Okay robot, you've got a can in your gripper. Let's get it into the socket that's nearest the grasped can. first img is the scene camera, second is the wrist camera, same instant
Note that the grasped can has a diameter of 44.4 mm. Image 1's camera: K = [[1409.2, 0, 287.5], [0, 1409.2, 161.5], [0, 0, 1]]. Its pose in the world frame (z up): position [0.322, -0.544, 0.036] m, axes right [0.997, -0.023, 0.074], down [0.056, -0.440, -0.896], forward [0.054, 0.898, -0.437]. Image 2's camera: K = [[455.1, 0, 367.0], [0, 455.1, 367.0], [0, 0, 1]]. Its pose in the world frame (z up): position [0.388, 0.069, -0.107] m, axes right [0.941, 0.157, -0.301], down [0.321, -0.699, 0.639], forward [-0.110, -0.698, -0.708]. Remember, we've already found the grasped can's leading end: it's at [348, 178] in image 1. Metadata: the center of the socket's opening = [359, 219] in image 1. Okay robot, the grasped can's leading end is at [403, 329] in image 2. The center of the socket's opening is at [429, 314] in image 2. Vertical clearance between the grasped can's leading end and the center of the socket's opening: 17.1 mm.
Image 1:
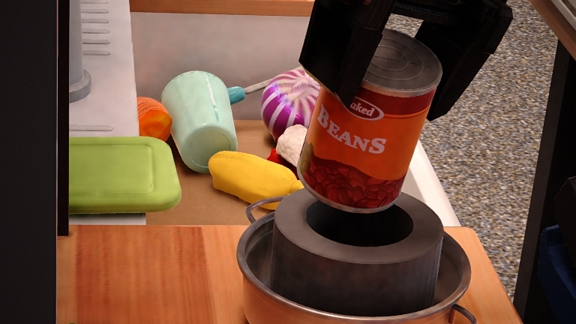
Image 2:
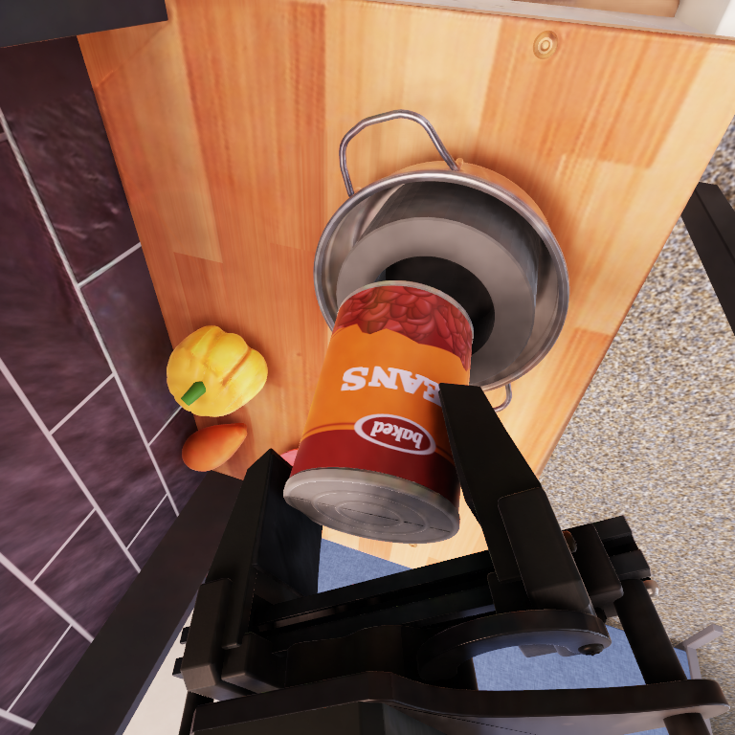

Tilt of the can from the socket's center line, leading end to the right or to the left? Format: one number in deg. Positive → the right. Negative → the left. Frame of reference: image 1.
-9.6

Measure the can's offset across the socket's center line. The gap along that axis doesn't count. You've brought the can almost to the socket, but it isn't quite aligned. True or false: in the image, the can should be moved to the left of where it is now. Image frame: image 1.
False

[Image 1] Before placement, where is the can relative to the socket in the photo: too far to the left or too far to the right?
It's too far to the left.

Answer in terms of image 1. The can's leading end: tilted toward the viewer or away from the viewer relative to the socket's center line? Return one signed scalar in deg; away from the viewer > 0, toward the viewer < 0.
10.5

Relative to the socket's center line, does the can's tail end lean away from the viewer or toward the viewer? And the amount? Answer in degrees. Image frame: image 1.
toward, 10.5 deg

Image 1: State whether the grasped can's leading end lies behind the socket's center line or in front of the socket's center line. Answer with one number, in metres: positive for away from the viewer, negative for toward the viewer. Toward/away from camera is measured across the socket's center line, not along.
0.0028

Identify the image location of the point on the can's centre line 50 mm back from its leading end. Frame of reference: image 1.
[380, 81]

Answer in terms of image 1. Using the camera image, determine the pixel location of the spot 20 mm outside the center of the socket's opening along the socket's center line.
[363, 177]

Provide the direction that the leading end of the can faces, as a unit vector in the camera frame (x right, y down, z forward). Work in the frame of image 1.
[-0.22, 0.77, 0.59]

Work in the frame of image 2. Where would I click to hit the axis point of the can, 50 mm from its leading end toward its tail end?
[377, 473]

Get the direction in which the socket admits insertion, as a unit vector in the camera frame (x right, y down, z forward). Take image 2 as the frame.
[0.30, -0.64, 0.71]

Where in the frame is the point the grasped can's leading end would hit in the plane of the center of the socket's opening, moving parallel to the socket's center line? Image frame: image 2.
[415, 301]

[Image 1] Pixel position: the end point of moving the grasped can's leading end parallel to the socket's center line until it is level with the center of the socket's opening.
[344, 215]

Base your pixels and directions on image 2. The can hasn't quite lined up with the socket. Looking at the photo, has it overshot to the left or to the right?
It has overshot to the left.

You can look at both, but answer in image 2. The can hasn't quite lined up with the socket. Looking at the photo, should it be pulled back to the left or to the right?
It should be pulled back to the right.
